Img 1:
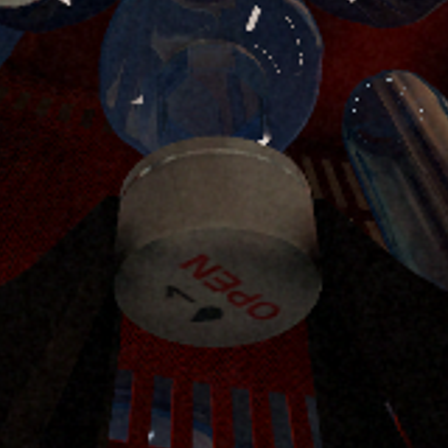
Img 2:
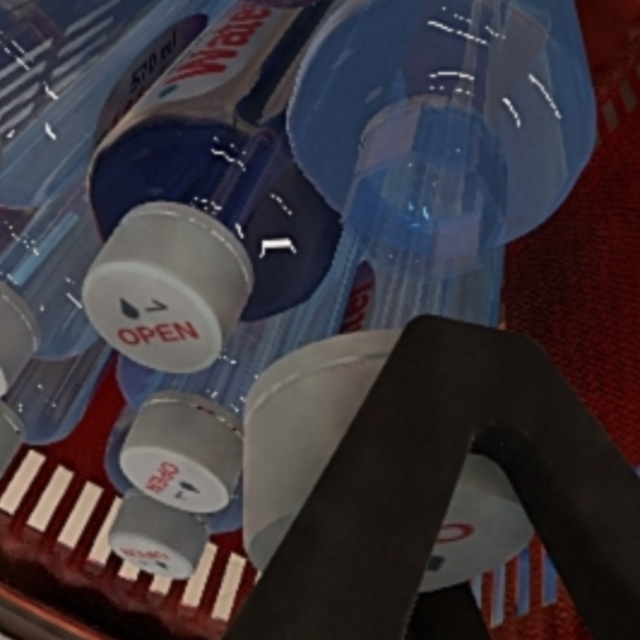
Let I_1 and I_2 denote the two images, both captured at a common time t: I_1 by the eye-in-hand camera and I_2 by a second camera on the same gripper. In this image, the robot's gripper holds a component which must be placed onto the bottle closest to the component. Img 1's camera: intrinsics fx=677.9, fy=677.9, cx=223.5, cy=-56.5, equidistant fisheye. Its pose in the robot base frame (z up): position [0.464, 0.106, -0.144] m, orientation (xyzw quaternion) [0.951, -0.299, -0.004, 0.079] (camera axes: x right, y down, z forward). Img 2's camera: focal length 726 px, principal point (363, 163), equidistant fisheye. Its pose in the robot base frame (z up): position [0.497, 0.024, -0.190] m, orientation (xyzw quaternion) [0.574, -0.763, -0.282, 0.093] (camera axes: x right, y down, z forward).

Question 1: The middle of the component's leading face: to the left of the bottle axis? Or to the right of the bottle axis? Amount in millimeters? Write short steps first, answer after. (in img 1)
Leading end at (215, 205), bottle at (213, 120)
Gap along the axis ≈ 37.4 mm
Pushed straight on, it lands at (210, 118)
Its miss has a component of 2.8 px left
Scale that way ≈ 4.57 px/mm
Offset = 2.8 / 4.57 = 0.6 mm
Answer: 0.6 mm left
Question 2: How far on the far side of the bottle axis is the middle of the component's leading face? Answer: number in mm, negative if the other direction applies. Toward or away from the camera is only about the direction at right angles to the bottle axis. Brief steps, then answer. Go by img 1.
Img 1: leading end at (215, 205), bottle at (213, 120)
Img 2: leading end at (378, 409), bottle at (420, 221)
Let g be the gap along the axis, d the offset away from img 1's camera, and s the offset to the right in img 1
s ≈ -0.6 mm
In img 1 it looks 14.7 mm out along the axis: 0.4 g + 0.92 d = 14.7
In img 2 it looks 23.4 mm out along the axis: 0.61 g + 0.09 d - 0.78 s = 23.4
Solving: g = 37.7 mm, d = -0.4 mm
Answer: -0.4
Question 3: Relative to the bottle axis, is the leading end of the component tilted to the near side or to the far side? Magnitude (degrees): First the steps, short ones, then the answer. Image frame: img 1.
If it were straight, the component would be seen about 31° from end-on
It's seen about 46° from end-on
Its tail end leans 46 - 31 = 15° to the far side, so its leading end points to the near side
Answer: 15° to the near side
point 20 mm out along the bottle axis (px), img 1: (216, 161)
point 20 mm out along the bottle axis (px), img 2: (402, 309)
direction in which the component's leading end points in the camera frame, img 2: [-0.07, -0.61, 0.79]
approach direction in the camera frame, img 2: [0.18, -0.54, 0.82]
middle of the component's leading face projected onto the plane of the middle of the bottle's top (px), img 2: (417, 224)
